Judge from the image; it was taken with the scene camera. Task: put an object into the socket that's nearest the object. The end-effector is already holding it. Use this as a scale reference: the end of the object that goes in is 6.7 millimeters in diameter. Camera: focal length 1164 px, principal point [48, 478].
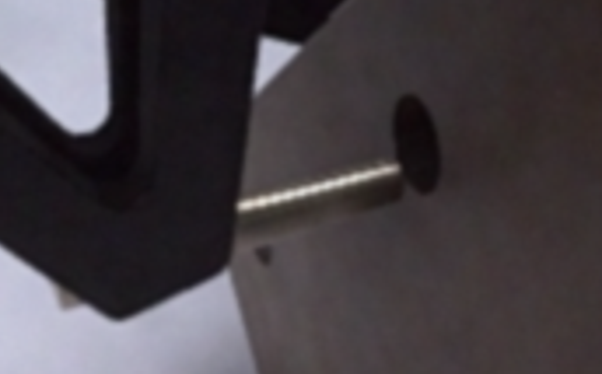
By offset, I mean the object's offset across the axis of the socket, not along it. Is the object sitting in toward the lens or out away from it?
out
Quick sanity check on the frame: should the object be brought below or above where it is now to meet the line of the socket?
Above
